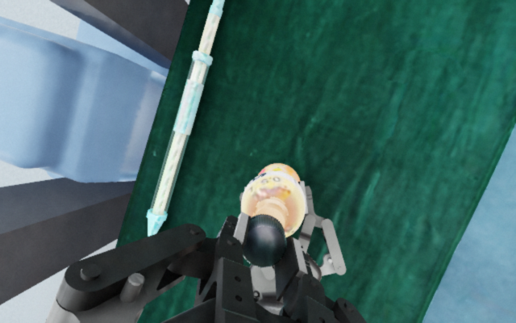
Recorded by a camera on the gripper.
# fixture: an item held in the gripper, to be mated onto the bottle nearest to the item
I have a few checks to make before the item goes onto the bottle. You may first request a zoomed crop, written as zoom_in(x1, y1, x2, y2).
zoom_in(220, 170, 320, 270)
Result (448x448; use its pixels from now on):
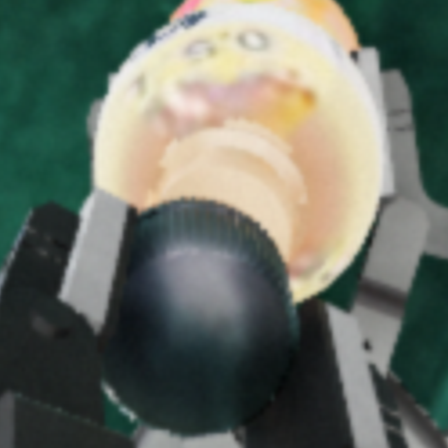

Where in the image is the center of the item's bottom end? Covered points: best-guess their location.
(191, 293)

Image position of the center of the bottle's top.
(219, 237)

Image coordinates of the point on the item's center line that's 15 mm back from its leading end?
(194, 336)

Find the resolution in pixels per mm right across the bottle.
5.8

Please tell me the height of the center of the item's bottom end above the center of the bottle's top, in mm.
27.4 mm

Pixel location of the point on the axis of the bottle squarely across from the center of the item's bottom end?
(206, 293)

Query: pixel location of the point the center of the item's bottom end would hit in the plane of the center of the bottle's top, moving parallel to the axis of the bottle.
(206, 236)

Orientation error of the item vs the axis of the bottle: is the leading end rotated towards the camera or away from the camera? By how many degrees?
Towards, 1°

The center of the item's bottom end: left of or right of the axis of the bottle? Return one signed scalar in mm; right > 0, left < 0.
-2.2

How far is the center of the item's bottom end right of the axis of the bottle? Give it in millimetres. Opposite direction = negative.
-2.2

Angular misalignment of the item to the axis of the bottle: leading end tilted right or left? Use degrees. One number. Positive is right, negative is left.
-8

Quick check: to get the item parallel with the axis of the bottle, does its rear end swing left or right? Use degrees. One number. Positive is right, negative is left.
-8

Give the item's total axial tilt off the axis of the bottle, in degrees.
8°
